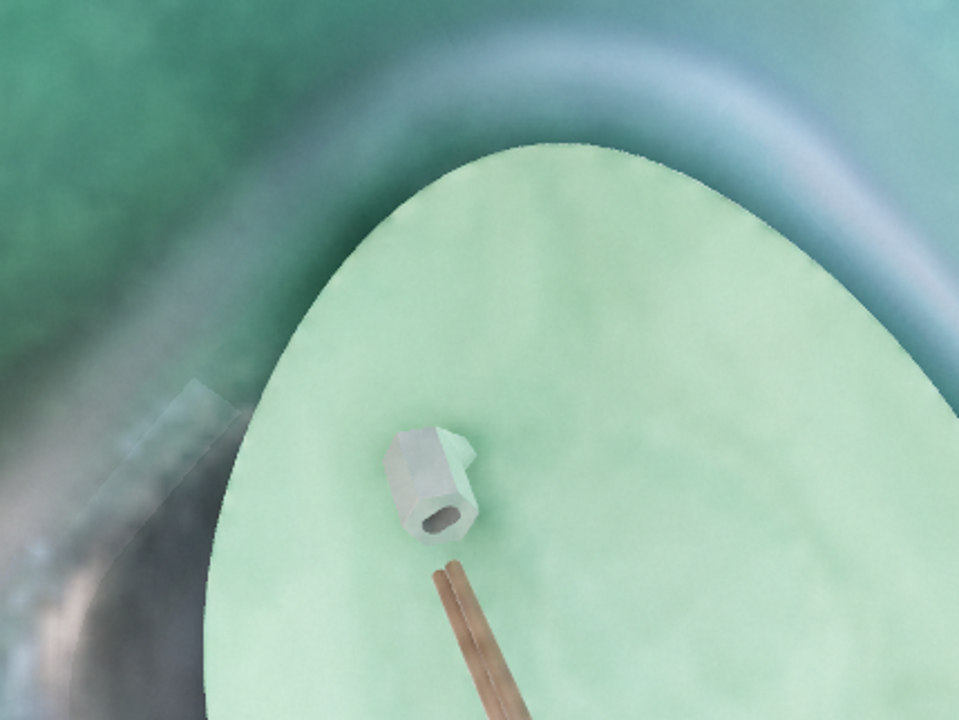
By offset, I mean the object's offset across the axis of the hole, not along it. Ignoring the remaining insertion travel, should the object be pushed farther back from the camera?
Yes.
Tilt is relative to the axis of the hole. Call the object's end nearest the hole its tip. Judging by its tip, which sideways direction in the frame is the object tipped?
Left
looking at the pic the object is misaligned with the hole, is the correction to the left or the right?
to the right
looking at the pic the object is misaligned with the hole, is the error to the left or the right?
to the left
